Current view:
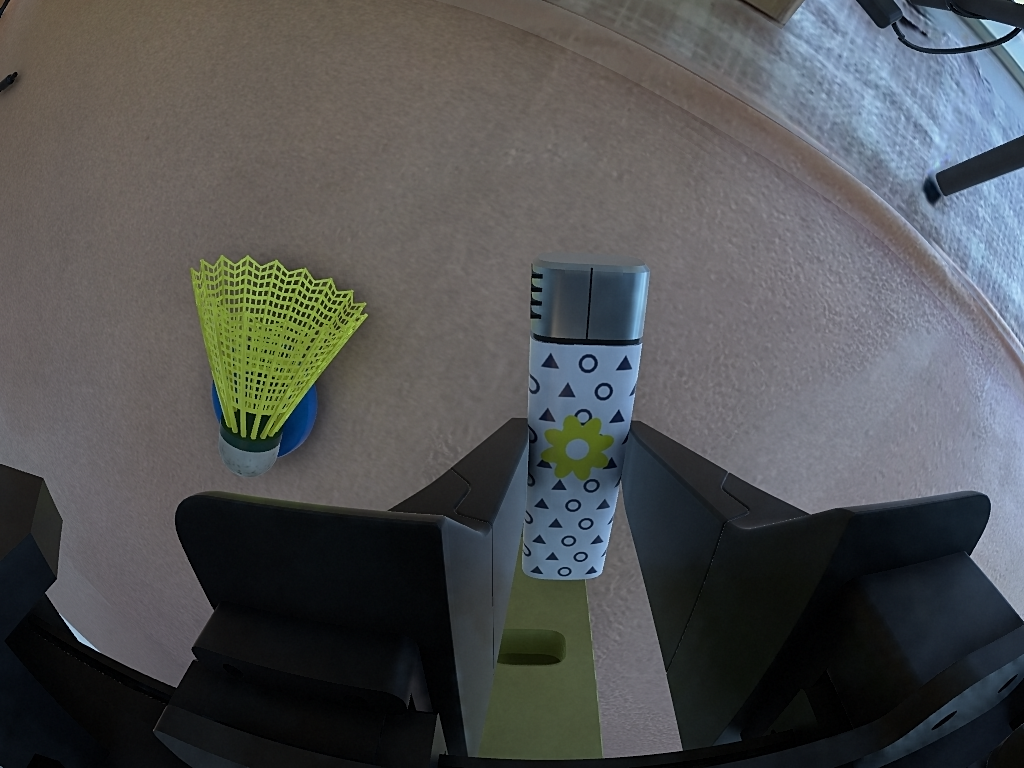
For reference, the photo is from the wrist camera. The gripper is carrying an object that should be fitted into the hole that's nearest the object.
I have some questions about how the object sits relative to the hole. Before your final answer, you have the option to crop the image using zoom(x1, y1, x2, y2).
zoom(360, 260, 820, 720)
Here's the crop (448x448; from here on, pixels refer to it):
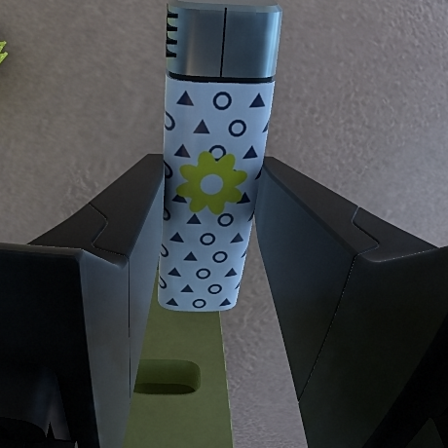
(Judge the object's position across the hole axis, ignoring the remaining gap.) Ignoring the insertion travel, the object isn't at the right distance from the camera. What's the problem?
It's too far from the camera.
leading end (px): (196,297)
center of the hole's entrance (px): (162,376)
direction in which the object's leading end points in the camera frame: [-0.01, 0.89, 0.46]
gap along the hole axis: 2.54 cm
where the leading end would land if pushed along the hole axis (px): (190,346)
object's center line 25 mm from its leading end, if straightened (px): (203,234)
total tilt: 0°
